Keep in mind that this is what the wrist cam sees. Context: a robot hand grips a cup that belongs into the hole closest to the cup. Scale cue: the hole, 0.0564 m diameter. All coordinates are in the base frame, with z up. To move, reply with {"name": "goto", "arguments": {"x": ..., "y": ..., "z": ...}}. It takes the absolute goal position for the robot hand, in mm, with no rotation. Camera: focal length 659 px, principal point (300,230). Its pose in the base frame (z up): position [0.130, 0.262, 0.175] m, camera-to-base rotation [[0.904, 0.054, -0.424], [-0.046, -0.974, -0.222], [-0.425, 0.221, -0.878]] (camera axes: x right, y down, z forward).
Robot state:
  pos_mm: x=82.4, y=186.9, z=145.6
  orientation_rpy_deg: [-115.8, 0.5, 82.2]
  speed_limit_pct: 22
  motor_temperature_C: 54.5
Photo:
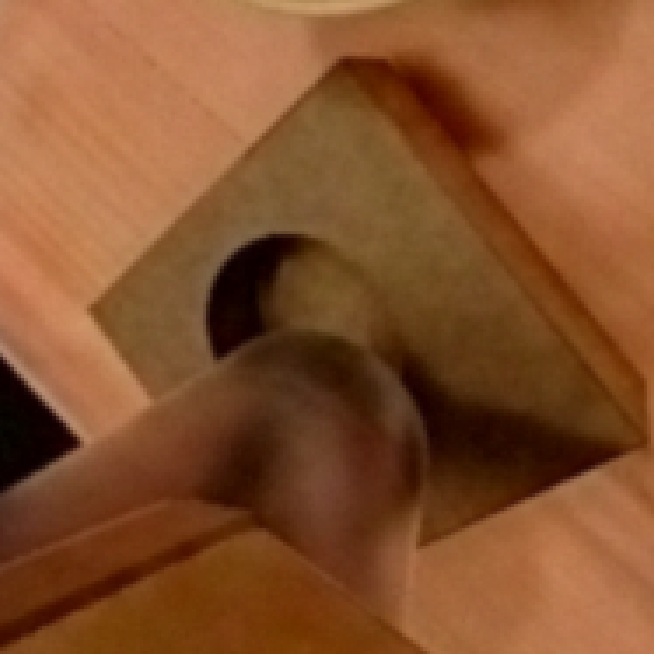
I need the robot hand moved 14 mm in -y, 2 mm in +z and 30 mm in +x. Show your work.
Now at x=82.4, y=186.9, z=145.6
Move by x=30.0, y=-14.0, z=2.0
x: 82.4 + 30.0 = 112.4
y: 186.9 - 14.0 = 172.9
z: 145.6 + 2.0 = 147.6
Answer: {"name": "goto", "arguments": {"x": 112.4, "y": 172.9, "z": 147.6}}
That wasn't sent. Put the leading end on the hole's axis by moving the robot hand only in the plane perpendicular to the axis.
{"name": "goto", "arguments": {"x": 65.3, "y": 194.8, "z": 145.6}}
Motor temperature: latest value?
54.5 C
